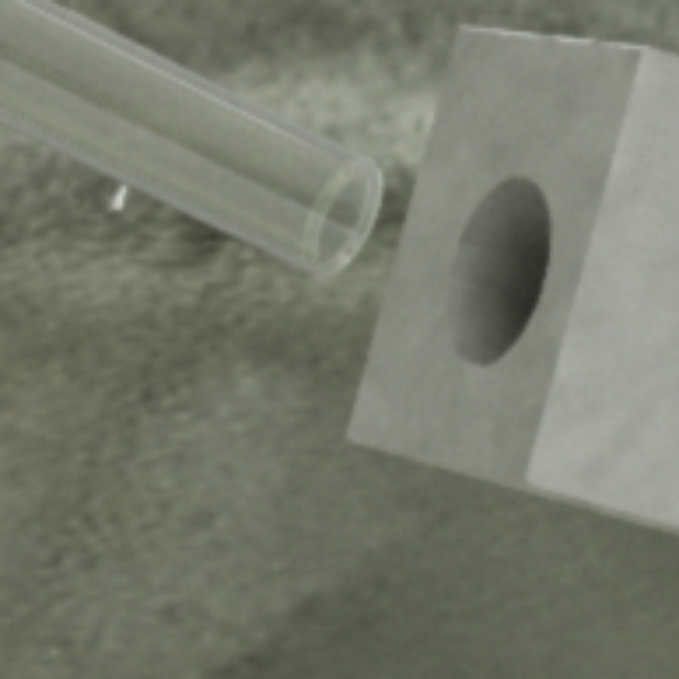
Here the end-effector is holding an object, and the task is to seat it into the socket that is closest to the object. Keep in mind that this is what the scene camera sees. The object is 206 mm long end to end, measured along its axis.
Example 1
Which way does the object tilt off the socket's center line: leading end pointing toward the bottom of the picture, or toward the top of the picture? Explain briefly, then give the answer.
Leading end at (347, 220)
20 mm back along its center line: (132, 115)
If it were straight, that would be at (123, 152)
The difference has a component of 38.5 px toward the top of the picture
At about 13.12 px/mm, that's 38.5 / 13.12 = 2.9 mm
Its rear end leans asin(2.9 / 20) = 8° that way, so its leading end points toward the bottom of the picture
Final answer: down
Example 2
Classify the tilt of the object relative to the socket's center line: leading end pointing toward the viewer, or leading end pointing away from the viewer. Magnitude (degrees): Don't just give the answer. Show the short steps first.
If it were straight, the object would be seen about 63° from end-on
It's seen about 66° from end-on
Its rear end leans 66 - 63 = 3° away from the viewer, so its leading end points toward the viewer
Final answer: toward, 3°
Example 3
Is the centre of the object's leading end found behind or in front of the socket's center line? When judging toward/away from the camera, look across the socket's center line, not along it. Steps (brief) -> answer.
Leading end at (347, 220), socket at (498, 270)
Gap along the axis ≈ 16.8 mm
Pushed straight in, it lands at (528, 275)
Its miss has a component of 30.3 px toward the viewer
Scale that way ≈ 6.05 px/mm
Offset = 30.3 / 6.05 = 5.0 mm
Final answer: in front
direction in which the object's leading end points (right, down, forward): [0.80, 0.40, 0.44]
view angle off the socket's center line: 62°
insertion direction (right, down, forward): [0.83, 0.26, 0.49]
